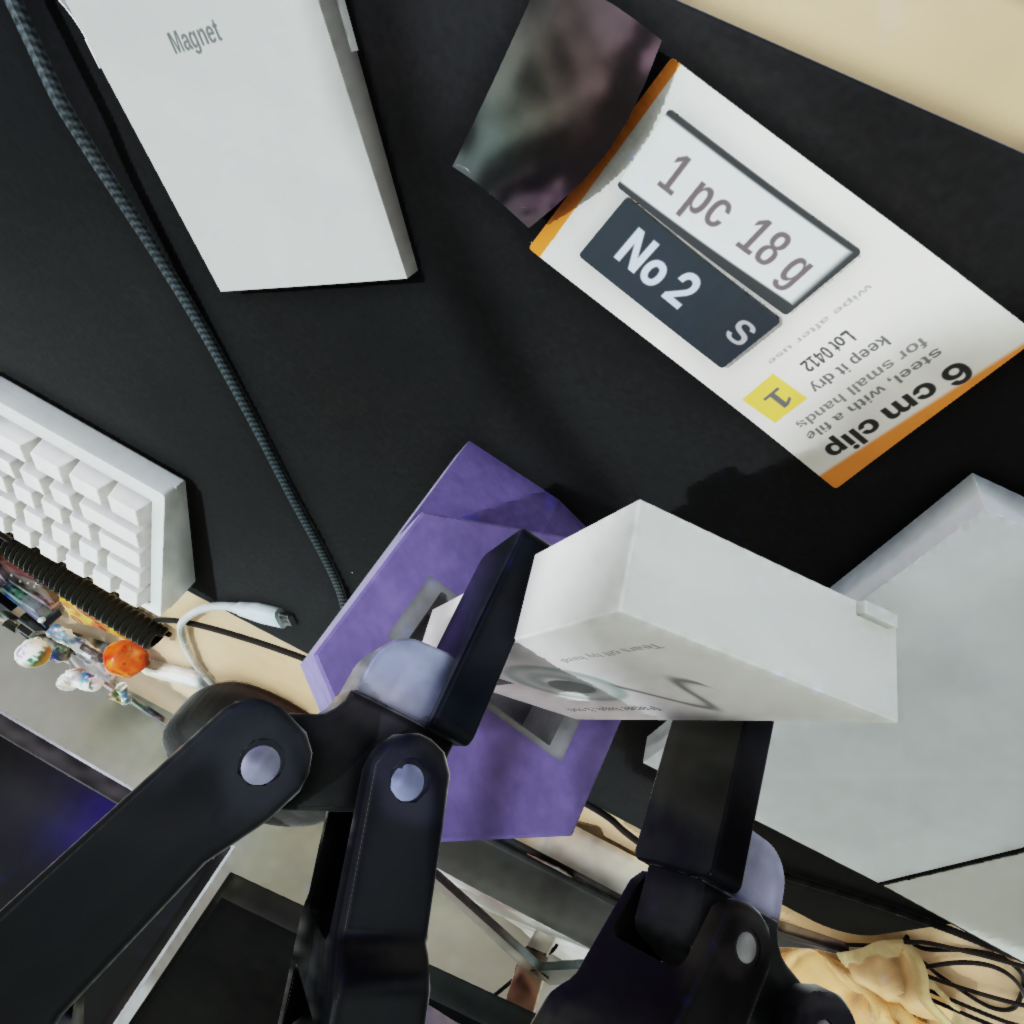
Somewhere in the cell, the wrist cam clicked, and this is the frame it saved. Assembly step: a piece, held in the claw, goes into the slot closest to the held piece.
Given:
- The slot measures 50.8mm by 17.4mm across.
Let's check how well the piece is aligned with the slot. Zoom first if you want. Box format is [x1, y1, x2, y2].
[310, 394, 940, 1024]
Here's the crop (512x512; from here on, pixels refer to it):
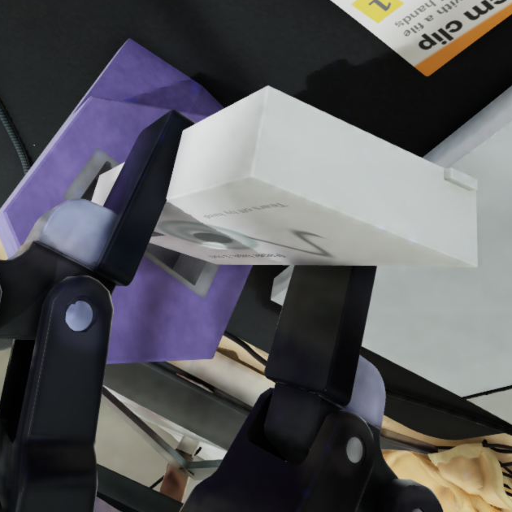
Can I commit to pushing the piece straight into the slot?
Not yet. Turn the piece 17° clockwise, as seen from its tail end. Then slide it straight in.
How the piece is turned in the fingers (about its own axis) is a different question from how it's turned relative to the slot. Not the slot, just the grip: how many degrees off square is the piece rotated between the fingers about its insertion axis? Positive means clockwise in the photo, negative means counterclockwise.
-11°
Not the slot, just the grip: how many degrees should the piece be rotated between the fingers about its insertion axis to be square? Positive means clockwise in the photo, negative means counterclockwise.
11°
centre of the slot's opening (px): [150, 222]
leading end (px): [159, 220]
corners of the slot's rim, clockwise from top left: [106, 159], [216, 242], [194, 286], [78, 201]
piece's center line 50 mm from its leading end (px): [241, 205]
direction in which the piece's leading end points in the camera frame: [-0.41, 0.30, 0.86]
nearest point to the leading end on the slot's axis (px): [160, 221]
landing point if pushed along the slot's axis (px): [150, 222]
